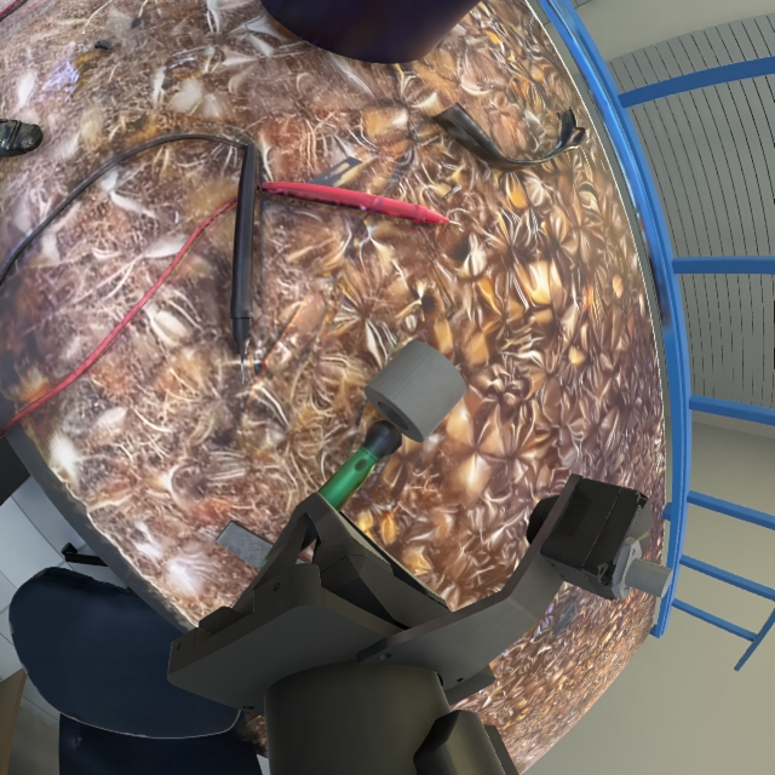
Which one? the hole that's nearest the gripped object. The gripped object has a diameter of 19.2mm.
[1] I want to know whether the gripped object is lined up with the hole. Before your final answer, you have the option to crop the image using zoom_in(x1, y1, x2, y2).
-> zoom_in(330, 350, 490, 510)
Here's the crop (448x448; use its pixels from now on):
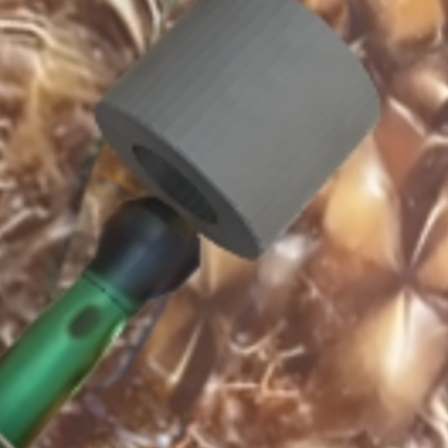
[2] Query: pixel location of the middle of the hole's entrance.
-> [174, 184]
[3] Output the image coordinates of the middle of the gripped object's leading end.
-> [173, 218]
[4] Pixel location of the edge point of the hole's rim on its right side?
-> [217, 224]
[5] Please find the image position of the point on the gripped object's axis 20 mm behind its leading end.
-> [104, 298]
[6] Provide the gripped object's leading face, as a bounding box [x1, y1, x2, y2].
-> [141, 190, 206, 246]
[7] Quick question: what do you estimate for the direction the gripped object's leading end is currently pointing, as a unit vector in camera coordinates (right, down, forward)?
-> [0.64, -0.71, 0.28]
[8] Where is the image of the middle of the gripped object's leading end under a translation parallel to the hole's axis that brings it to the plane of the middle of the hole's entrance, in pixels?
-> [193, 197]
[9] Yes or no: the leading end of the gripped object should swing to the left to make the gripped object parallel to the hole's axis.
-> no
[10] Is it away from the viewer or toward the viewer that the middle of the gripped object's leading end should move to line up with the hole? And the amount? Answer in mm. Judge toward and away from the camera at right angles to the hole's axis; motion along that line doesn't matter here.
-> Unclear from this view: somewhere between 0 mm and 14 mm away. A closer look or another angle would help.
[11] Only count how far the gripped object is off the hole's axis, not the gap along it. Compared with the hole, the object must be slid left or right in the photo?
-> Left
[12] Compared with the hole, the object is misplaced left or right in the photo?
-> Right
